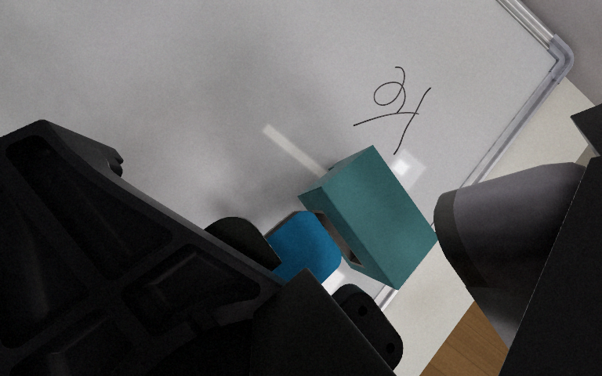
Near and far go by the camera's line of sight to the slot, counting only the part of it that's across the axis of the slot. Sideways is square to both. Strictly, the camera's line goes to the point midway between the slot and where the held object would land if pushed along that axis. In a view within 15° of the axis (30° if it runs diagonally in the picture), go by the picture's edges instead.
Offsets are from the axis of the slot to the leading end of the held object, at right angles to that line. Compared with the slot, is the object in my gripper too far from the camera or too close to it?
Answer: It's too close to the camera.

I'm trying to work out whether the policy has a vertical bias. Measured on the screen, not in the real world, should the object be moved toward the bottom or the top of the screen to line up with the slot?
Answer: Bottom

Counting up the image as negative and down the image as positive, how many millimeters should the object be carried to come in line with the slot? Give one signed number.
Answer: +11 mm
